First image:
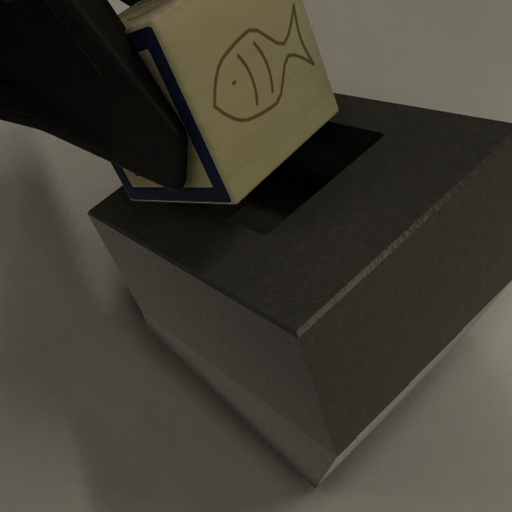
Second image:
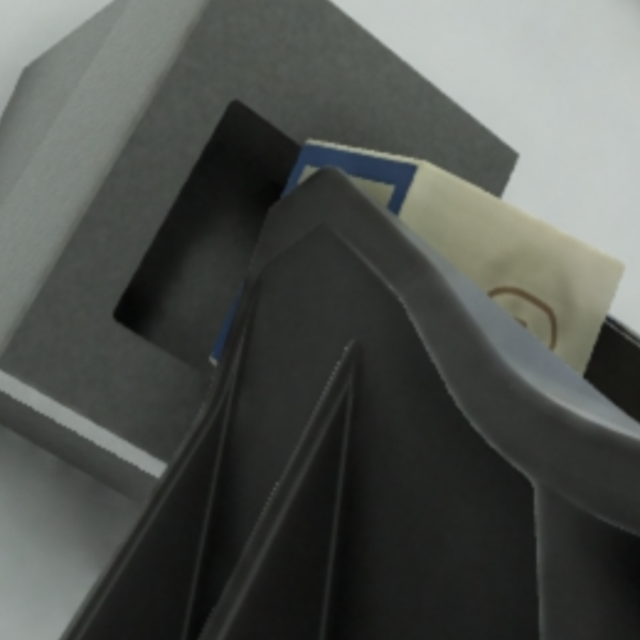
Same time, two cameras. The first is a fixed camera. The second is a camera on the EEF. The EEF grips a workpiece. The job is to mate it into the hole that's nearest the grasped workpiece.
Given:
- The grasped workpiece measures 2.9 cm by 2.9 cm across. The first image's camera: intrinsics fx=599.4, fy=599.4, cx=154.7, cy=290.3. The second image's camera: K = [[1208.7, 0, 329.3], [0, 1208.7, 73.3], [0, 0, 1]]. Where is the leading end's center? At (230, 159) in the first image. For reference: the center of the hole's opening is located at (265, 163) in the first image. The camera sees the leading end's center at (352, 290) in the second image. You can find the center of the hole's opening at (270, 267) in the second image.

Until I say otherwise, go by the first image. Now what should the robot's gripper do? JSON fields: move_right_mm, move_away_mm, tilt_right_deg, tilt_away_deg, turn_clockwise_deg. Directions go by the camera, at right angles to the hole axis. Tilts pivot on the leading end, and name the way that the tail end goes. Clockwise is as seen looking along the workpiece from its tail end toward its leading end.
{"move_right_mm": 5.9, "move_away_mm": 5.9, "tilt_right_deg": 5, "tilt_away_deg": -10, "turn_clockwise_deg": 9}
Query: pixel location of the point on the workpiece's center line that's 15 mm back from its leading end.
(196, 82)
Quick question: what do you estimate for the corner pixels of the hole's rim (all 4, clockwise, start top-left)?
(159, 189), (266, 107), (386, 133), (264, 236)
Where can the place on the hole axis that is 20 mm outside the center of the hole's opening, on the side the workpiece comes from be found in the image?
(237, 68)
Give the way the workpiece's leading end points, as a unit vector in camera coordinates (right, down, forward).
[0.44, 0.77, 0.46]
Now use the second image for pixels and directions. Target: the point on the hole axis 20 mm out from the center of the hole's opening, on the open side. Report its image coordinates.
(358, 270)
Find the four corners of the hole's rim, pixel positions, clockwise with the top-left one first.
(233, 96), (406, 224), (307, 438), (109, 317)
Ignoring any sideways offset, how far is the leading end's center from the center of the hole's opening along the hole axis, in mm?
7.0 mm
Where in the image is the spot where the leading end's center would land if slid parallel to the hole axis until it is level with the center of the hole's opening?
(322, 288)
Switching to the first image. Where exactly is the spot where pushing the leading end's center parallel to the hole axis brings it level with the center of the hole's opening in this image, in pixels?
(240, 189)
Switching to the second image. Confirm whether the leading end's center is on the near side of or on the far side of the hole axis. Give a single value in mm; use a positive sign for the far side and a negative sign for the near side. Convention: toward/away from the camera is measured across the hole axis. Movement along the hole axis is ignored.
+8.0
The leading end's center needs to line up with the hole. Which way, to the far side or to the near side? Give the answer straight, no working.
Near side
